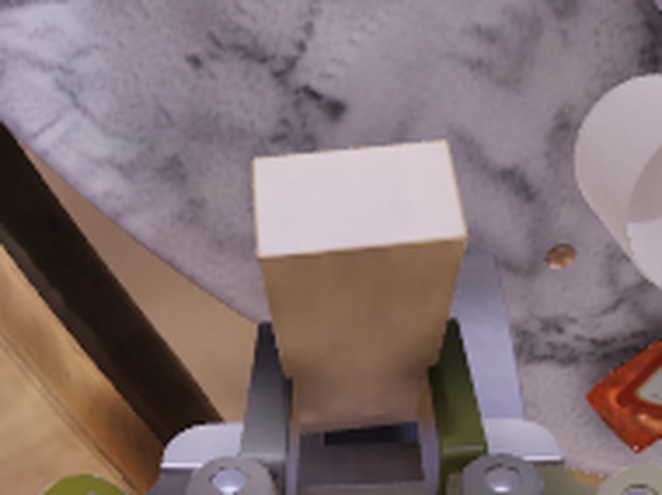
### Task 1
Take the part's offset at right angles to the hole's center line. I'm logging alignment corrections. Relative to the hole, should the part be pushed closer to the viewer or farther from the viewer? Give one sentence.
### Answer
It should be pushed closer to the viewer.
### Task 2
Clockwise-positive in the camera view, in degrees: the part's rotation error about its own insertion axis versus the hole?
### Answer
-4°
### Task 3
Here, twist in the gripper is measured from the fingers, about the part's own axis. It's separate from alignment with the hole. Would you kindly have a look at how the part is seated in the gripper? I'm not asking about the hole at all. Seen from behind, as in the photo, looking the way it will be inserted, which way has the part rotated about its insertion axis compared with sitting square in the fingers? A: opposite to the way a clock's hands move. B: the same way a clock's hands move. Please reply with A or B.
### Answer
A
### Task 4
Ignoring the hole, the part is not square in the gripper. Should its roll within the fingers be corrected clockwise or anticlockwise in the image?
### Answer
Clockwise
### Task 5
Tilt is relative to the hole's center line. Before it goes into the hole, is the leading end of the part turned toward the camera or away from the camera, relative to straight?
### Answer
away
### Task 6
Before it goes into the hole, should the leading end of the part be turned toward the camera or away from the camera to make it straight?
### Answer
toward
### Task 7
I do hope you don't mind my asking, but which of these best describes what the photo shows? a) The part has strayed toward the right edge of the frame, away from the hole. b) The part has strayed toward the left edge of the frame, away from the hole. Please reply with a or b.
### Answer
b
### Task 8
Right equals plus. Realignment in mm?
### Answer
5.3 mm
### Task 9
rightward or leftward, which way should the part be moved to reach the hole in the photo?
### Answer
rightward
